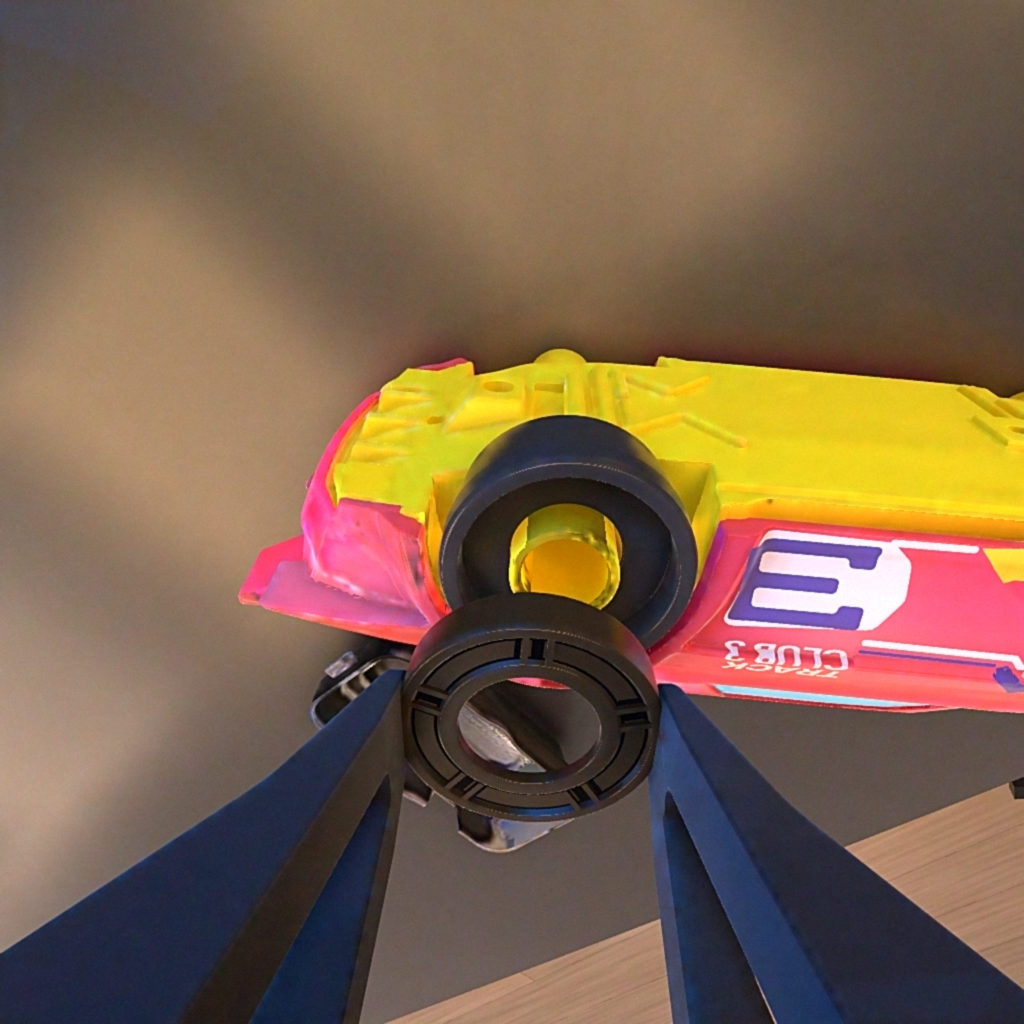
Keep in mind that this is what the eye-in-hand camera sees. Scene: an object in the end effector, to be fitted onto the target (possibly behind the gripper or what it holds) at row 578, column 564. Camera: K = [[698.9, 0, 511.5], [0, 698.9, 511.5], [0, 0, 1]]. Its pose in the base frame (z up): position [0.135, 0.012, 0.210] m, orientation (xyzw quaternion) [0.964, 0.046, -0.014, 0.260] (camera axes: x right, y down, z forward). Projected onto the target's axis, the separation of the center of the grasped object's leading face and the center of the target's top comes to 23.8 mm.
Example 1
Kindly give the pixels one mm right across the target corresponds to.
5.6
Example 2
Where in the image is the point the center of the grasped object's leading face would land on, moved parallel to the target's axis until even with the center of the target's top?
(534, 598)
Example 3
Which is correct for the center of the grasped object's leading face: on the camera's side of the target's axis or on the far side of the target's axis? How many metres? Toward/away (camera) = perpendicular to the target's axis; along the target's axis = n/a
Far side, 0.0047 m
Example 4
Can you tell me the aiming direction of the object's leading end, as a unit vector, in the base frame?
[0.00, -0.02, -1.00]
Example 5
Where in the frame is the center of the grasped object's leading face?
(530, 692)
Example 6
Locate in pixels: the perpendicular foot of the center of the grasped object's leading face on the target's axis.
(566, 670)
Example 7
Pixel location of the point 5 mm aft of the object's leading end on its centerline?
(529, 716)
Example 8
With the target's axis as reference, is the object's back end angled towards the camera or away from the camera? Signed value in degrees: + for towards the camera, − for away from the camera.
+1
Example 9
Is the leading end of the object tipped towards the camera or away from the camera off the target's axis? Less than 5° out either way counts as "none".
none
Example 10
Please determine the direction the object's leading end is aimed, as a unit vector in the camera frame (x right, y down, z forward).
[0.05, -0.49, 0.87]
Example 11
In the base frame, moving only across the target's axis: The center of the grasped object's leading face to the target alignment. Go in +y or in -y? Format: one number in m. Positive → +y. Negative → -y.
+0.0052
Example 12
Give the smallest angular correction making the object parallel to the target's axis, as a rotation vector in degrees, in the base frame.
[1, 0, 0]
